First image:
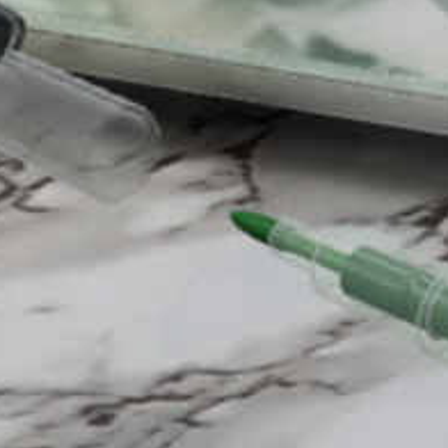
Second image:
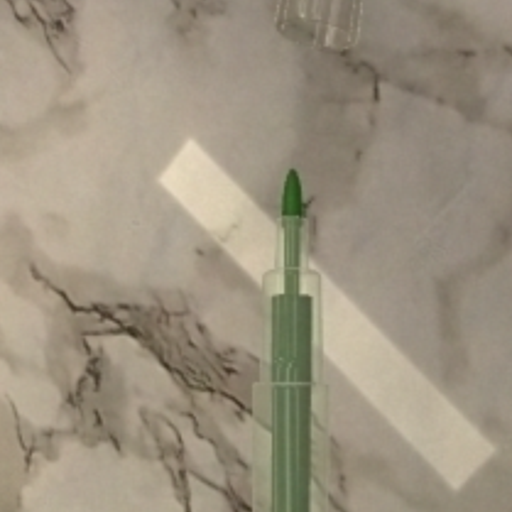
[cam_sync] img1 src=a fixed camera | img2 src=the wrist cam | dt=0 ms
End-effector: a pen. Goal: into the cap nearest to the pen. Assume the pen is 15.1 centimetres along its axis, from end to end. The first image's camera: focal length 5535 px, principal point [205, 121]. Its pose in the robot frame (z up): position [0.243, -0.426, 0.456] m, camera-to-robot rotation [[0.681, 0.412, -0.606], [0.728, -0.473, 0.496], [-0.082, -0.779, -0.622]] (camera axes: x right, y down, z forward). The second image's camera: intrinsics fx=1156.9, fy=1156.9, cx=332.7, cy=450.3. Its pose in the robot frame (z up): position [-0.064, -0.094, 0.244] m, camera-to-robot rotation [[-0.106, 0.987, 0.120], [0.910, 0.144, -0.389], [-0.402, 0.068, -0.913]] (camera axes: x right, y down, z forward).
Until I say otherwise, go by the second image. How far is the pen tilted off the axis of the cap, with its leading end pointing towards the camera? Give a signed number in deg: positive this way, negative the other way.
1.3
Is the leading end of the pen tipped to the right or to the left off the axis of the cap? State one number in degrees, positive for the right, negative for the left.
-8.3
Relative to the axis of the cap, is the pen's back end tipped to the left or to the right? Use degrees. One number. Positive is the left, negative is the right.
-8.3
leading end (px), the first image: [230, 214]
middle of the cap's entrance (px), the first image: [121, 155]
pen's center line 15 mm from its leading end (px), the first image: [348, 266]
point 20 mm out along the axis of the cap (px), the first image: [256, 221]
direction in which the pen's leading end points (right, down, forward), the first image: [-0.76, -0.33, 0.56]
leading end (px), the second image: [292, 167]
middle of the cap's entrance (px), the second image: [315, 34]
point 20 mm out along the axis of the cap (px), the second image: [291, 193]
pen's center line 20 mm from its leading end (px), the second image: [291, 328]
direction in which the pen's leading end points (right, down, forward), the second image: [0.01, -1.00, -0.05]
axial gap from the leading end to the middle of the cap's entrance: 17 mm
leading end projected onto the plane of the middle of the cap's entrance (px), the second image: [312, 35]
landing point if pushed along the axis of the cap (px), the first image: [118, 158]
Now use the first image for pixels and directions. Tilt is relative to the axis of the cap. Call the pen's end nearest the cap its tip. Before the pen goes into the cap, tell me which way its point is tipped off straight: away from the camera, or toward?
Toward
